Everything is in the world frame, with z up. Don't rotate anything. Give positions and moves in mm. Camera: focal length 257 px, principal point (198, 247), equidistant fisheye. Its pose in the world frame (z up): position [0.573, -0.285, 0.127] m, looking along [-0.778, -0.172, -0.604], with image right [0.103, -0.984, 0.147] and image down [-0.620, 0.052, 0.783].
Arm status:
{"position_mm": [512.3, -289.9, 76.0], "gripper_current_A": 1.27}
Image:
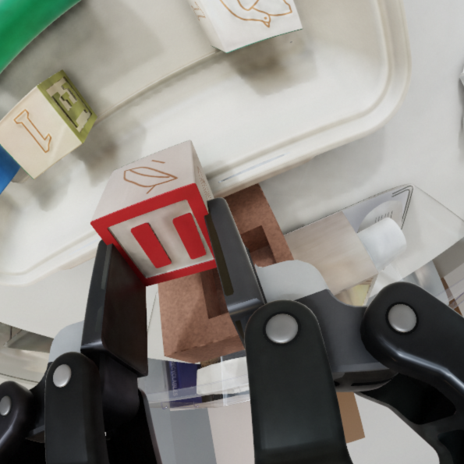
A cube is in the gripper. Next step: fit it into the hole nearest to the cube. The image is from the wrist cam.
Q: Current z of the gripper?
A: 76.0
